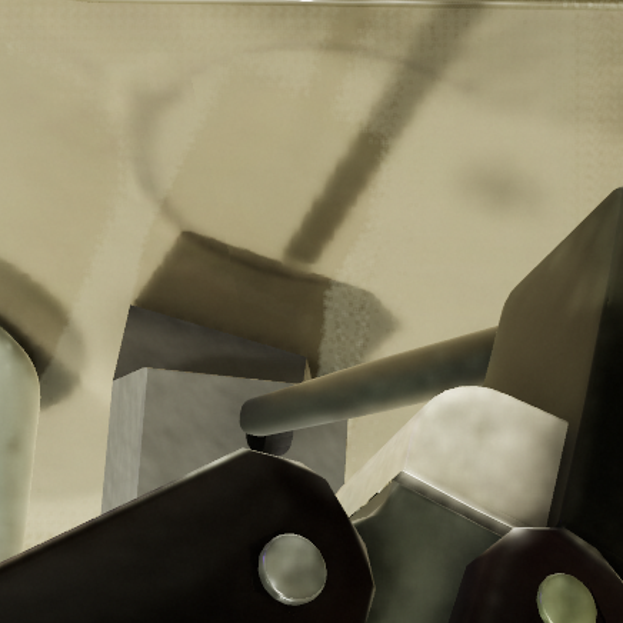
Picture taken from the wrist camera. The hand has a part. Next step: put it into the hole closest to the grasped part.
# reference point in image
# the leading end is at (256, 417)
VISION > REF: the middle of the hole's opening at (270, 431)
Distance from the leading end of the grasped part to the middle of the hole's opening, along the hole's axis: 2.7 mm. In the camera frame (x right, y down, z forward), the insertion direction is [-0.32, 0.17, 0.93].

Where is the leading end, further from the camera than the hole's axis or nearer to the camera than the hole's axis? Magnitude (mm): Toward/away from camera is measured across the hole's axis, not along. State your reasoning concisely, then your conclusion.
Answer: Leading end at (256, 417), hole at (270, 431)
Gap along the axis ≈ 2.7 mm
Pushed straight in, it lands at (252, 418)
Its miss has a component of 15.0 px nearer to the camera
Scale that way ≈ 4.52 px/mm
Offset = 15.0 / 4.52 = 3.3 mm
=> 3.3 mm nearer
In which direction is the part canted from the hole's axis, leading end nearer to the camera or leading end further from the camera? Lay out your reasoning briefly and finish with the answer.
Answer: If it were straight, the part would be seen about 19° from end-on
It's seen about 13° from end-on
Its rear end leans 19 - 13 = 6° nearer to the camera, so its leading end points further from the camera
=> Further
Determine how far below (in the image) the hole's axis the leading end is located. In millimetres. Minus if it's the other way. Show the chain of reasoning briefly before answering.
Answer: Leading end at (256, 417), hole at (270, 431)
Gap along the axis ≈ 2.7 mm
Pushed straight in, it lands at (252, 418)
Its miss has a component of 16.1 px toward the top of the picture
Scale that way ≈ 4.8 px/mm
Offset = 16.1 / 4.8 = 3.4 mm
=> -3.4
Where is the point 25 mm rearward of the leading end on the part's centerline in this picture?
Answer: (285, 410)
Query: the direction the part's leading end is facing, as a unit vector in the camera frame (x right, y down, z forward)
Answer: [-0.23, 0.16, 0.96]
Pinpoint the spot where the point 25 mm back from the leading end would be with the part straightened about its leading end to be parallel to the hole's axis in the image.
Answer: (297, 408)
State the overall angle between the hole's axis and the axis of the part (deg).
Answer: 6
